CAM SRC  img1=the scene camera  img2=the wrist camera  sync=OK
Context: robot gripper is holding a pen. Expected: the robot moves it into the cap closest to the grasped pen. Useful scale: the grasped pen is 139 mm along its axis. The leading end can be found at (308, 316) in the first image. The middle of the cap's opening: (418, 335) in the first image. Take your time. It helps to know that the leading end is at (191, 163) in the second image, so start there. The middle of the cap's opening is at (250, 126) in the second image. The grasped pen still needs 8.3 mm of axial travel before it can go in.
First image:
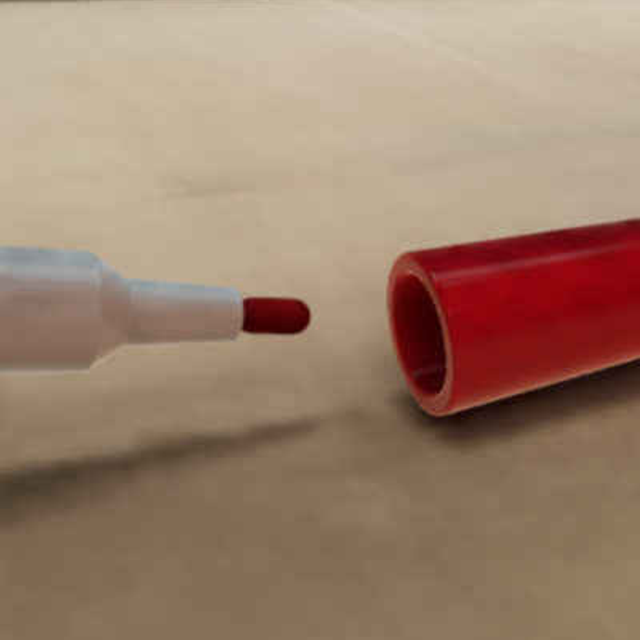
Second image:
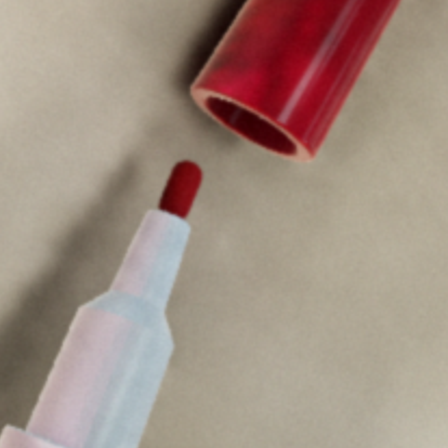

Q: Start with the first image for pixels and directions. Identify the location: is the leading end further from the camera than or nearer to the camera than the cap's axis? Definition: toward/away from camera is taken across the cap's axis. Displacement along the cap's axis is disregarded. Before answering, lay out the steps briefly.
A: The first image: leading end at (308, 316), cap at (418, 335)
The second image: leading end at (191, 163), cap at (250, 126)
Let g be the gap along the axis, d the offset away from the first image's camera, and s the offset downward in the first image
s ≈ -4.1 mm
In the first image it looks 9.9 mm out along the axis: 0.94 g + 0.34 d + 0.01 s = 9.9
In the second image it looks -3.5 mm across the axis (right is positive): -0.9 d - 0.44 s = -3.5
Solving: g = 8.4 mm, d = 5.9 mm
=> Further
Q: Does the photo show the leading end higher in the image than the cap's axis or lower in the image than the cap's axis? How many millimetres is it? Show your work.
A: Leading end at (308, 316), cap at (418, 335)
Gap along the axis ≈ 8.3 mm
Pushed straight in, it lands at (389, 300)
Its miss has a component of 40.0 px toward the top of the picture
Scale that way ≈ 9.86 px/mm
Offset = 40.0 / 9.86 = 4.1 mm
=> Higher, 4.1 mm
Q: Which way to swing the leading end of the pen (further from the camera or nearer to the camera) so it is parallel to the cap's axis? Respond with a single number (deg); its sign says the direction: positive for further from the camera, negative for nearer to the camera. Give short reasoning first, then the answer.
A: If it were straight, the pen would be seen about 74° from end-on
It's seen about 70° from end-on
Its rear end leans 74 - 70 = 4° nearer to the camera, so its leading end points further from the camera
=> -4
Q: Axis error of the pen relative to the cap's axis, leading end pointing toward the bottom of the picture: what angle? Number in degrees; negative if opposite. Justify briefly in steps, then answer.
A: Leading end at (308, 316)
20 mm back along its center line: (86, 311)
If it were straight, that would be at (88, 361)
The difference has a component of 48.2 px toward the top of the picture
At about 11.05 px/mm, that's 48.2 / 11.05 = 4.4 mm
Its rear end leans asin(4.4 / 20) = 13° that way, so its leading end points toward the bottom of the picture
=> 13
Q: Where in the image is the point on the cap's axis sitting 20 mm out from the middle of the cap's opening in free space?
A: (209, 381)
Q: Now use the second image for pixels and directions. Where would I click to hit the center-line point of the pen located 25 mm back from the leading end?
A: (108, 370)
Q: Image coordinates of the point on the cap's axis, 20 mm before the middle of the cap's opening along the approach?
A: (163, 271)
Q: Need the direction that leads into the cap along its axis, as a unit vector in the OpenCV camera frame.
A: [0.52, -0.86, 0.05]
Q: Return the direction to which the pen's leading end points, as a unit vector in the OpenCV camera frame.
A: [0.37, -0.90, 0.22]
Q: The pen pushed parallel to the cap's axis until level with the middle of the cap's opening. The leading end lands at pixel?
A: (229, 99)
